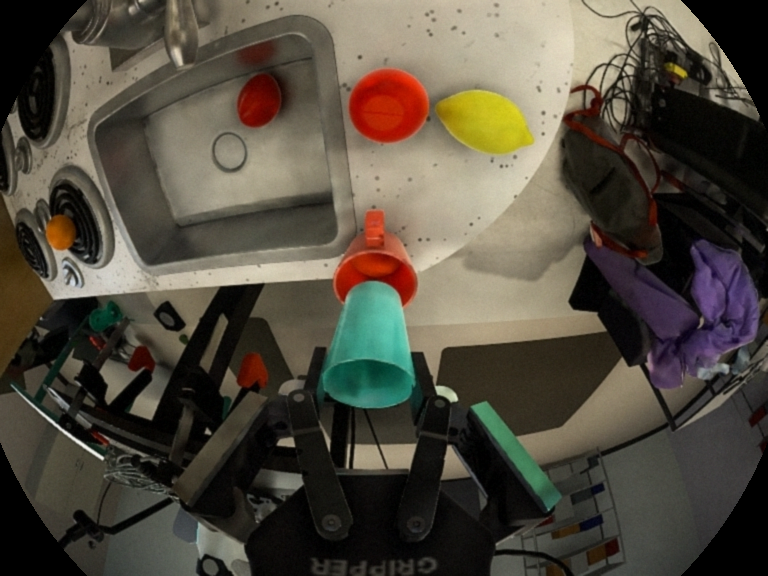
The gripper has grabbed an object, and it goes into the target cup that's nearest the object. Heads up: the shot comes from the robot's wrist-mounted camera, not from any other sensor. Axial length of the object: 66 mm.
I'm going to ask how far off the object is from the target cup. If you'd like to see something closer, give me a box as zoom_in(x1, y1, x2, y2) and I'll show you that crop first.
zoom_in(260, 200, 450, 390)
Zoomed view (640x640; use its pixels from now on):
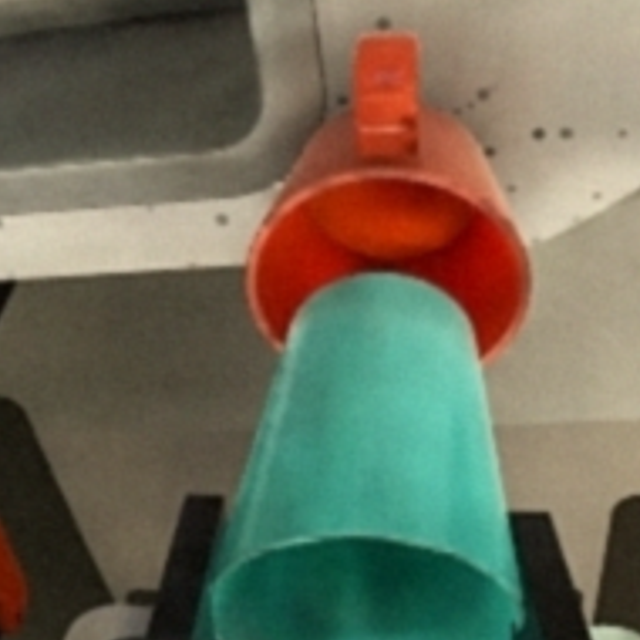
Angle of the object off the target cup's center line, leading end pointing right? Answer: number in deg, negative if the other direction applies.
0
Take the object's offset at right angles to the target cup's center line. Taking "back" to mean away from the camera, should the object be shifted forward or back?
forward
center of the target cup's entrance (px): (387, 292)
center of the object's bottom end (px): (382, 343)
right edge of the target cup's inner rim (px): (520, 298)
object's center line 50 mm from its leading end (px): (370, 548)
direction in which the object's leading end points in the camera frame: [0.01, -0.63, 0.78]
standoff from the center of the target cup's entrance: 10.2 mm
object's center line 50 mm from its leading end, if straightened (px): (372, 549)
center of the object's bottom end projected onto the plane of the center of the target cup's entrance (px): (383, 310)
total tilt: 0 degrees
